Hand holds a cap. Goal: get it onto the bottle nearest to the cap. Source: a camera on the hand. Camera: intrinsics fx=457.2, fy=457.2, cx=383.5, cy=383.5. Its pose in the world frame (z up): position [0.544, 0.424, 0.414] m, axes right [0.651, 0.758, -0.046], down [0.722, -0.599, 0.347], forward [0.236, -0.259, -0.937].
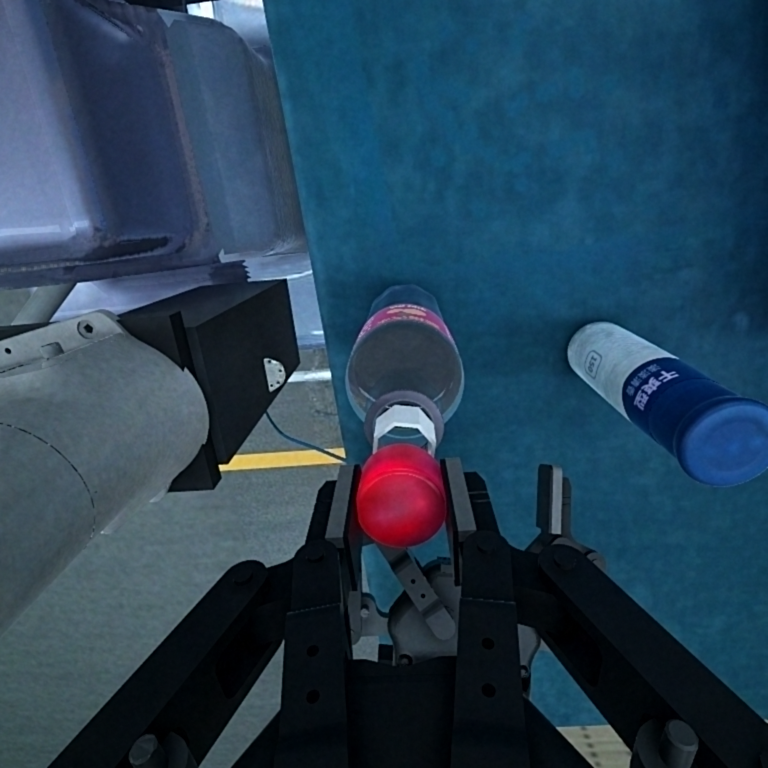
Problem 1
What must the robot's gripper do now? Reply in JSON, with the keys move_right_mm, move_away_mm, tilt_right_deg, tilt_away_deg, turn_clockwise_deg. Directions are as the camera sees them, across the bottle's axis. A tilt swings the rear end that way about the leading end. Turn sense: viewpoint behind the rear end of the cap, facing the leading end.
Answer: {"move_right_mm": 0.5, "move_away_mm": -8.9, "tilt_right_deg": 1, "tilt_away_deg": 5, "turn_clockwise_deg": 0}

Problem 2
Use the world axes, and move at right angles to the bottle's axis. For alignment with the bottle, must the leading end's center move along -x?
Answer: Yes

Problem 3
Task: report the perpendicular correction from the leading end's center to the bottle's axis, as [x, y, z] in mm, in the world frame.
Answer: [-6.5, 6.2, 0.0]

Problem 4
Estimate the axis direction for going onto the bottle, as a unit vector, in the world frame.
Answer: [0.00, 0.00, -1.00]

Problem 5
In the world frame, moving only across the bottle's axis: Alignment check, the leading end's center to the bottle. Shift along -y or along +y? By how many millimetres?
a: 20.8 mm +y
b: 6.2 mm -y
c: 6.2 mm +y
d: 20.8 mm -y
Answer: c
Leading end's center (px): (401, 482)
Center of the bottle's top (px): (403, 451)
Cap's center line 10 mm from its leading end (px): (401, 496)
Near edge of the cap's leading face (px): (402, 443)
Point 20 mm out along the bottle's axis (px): (403, 480)
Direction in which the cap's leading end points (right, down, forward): [0.05, -0.26, 0.96]

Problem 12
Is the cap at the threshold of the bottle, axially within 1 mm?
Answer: No
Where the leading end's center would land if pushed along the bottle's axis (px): (402, 472)
